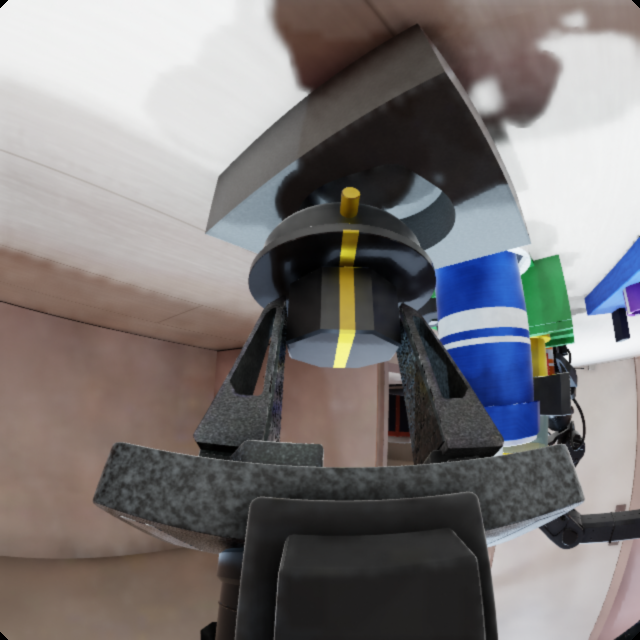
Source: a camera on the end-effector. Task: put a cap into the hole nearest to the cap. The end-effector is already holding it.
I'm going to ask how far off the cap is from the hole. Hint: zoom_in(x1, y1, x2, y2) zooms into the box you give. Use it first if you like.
zoom_in(160, 60, 520, 420)
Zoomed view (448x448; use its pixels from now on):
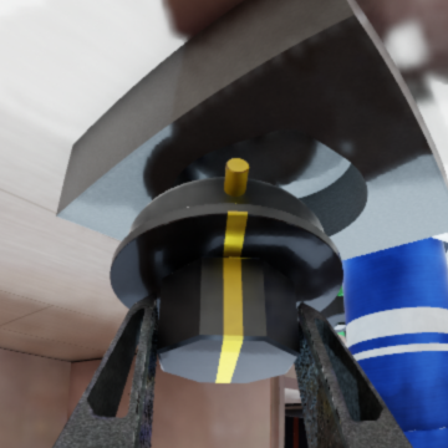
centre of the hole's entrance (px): (269, 205)
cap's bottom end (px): (226, 242)
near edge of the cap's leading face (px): (217, 175)
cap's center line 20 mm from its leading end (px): (226, 291)
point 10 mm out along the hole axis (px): (270, 226)
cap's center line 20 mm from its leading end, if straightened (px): (226, 295)
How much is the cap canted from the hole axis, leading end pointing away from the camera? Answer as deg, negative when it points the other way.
10
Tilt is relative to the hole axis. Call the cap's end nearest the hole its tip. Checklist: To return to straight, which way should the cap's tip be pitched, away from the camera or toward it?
The tip should be pitched 10° toward the camera.
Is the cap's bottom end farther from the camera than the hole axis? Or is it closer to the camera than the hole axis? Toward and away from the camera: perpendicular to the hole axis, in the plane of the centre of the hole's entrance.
closer
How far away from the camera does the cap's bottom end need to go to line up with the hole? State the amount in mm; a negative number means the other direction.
9.9
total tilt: 10°
